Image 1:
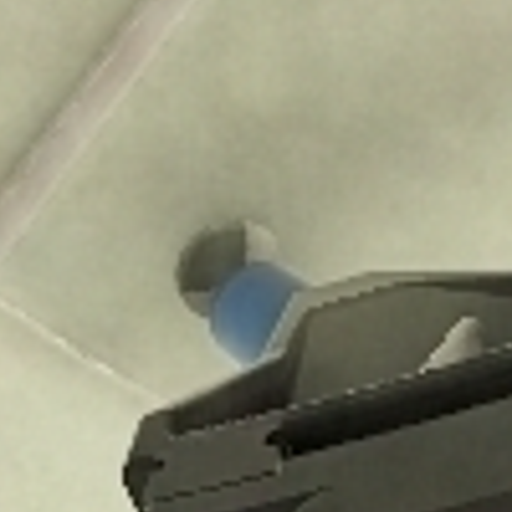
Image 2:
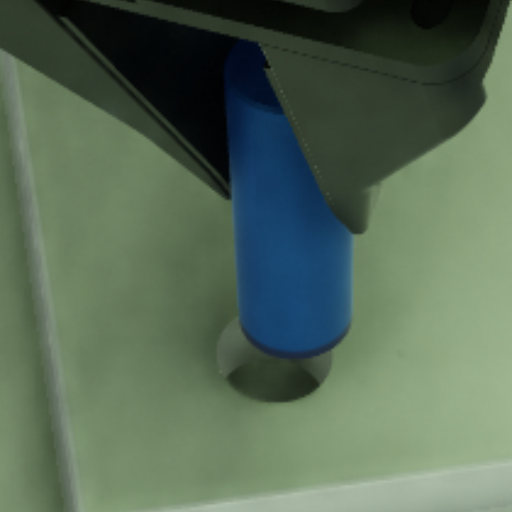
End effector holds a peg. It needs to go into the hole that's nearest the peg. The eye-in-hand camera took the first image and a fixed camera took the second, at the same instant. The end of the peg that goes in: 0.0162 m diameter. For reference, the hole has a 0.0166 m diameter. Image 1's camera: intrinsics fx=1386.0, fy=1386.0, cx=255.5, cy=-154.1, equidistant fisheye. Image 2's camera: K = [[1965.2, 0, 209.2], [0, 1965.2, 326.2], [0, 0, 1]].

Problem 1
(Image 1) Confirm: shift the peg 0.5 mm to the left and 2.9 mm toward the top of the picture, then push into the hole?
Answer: No. Tilt the peg's rear end 5° toward the bottom of the picture, pivoting on its leading end. Then make that move, and guide it straight in.
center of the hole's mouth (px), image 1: (228,270)
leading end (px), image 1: (259,312)
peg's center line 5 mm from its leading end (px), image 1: (271,320)
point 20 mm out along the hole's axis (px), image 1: (277,313)
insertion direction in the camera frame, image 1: [-0.37, -0.03, 0.93]
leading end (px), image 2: (295,316)
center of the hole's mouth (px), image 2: (274,353)
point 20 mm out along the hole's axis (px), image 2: (280,271)
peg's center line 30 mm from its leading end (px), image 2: (290,171)
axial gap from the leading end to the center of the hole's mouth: 11.5 mm
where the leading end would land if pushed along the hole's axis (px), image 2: (292,362)
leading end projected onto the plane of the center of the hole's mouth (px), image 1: (231,287)

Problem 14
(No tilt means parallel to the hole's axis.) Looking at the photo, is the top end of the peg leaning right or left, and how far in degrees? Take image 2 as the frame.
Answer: Left, 4°

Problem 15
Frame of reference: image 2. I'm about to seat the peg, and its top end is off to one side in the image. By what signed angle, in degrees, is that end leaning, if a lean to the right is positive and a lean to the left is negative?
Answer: -4°

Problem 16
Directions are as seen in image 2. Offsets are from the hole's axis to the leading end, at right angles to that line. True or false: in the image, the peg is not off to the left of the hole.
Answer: True

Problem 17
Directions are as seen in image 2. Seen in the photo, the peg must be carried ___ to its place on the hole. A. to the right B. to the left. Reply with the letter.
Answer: B

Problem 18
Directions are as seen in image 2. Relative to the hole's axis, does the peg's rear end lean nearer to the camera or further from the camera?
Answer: further
